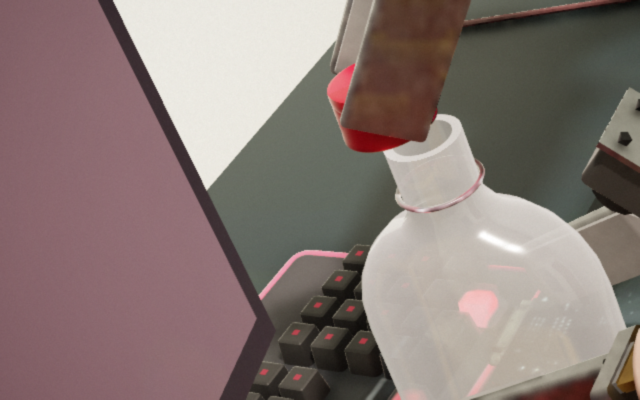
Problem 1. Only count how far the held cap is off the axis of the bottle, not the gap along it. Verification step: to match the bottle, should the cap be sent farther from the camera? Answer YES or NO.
NO

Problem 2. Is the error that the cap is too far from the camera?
Yes

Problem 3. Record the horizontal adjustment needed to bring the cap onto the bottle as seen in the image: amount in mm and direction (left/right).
7.5 mm right

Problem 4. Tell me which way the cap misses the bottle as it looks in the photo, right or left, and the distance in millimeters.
Left, 7.5 millimeters
